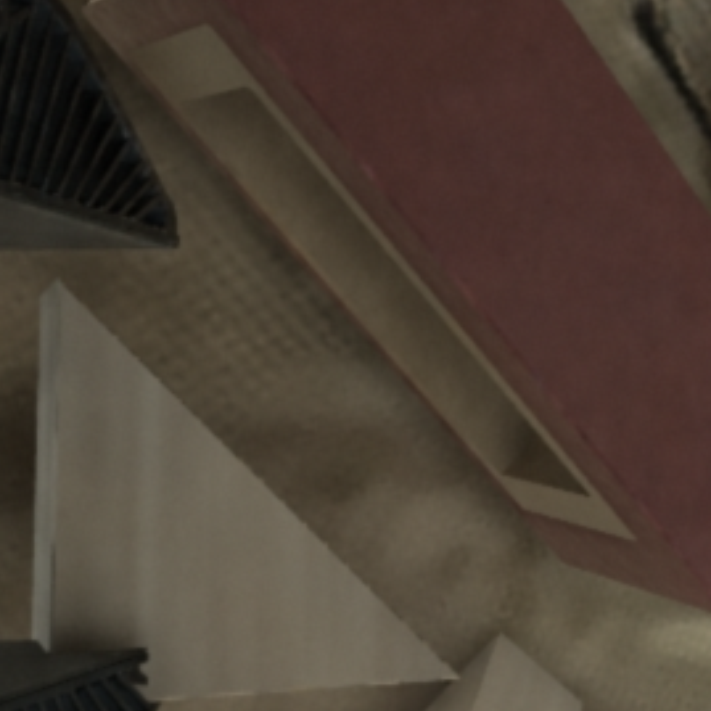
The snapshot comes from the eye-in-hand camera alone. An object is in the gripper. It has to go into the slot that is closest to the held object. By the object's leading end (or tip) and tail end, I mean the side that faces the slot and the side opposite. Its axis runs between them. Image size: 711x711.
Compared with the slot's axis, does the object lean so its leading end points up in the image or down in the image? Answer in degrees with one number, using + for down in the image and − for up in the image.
+1.0
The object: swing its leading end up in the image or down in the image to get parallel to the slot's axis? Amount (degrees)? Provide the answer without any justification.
up, 1.0°
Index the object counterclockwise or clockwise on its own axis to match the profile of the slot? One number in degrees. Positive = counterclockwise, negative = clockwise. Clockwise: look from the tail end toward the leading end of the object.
-10.4
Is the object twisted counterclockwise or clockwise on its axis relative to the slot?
counterclockwise
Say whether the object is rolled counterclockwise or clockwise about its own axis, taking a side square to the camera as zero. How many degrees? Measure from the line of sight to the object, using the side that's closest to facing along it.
clockwise, 9.3°
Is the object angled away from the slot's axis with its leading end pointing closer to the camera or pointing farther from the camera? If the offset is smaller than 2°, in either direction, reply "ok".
ok
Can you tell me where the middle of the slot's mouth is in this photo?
[391, 306]
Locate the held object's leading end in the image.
[252, 487]
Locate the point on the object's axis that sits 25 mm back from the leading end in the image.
[104, 631]
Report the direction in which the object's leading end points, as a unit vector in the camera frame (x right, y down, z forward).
[0.62, -0.69, 0.38]
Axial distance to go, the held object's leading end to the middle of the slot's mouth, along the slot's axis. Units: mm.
31.4 mm
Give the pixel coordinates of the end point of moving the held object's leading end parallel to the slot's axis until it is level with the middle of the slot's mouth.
[415, 323]
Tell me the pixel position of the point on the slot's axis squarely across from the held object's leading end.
[228, 468]
